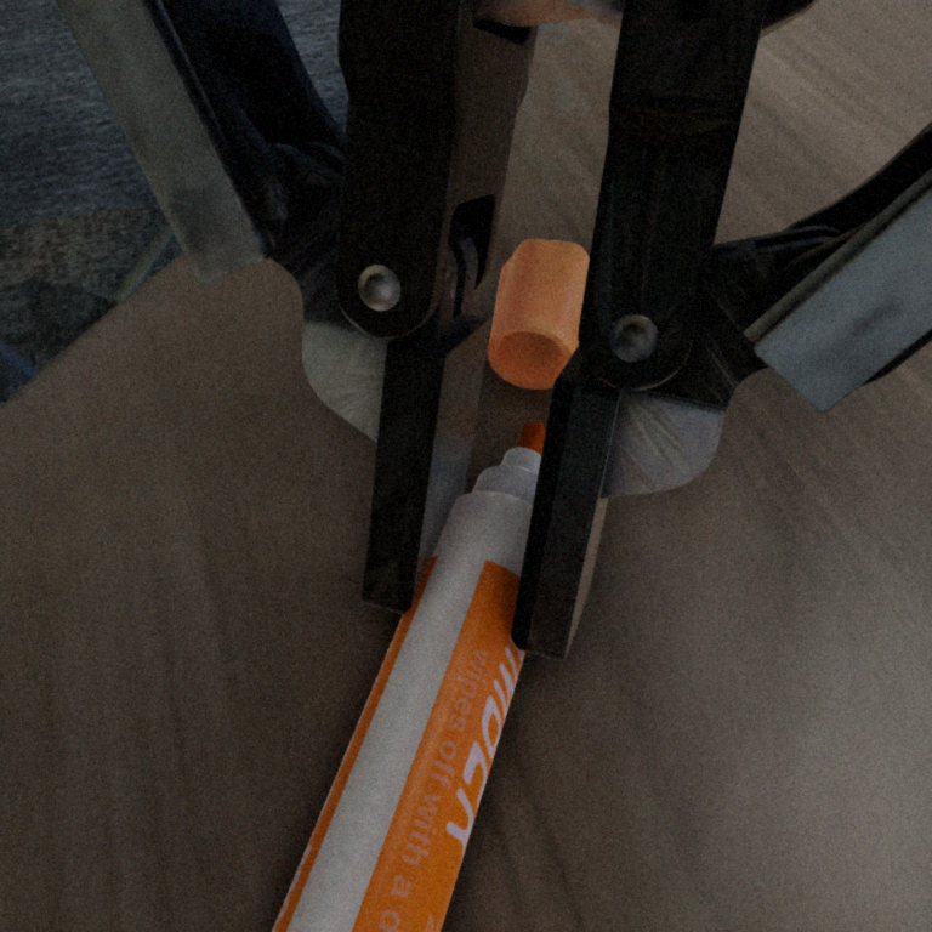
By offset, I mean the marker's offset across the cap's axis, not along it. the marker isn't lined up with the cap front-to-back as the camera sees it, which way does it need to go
back, away from the camera
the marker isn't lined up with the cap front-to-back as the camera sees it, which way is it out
forward, toward the camera
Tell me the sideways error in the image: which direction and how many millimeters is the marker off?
Right, 4 mm
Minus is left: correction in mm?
-4 mm
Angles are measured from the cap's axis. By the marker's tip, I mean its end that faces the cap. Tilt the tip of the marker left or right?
Left
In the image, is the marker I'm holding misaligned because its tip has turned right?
Yes
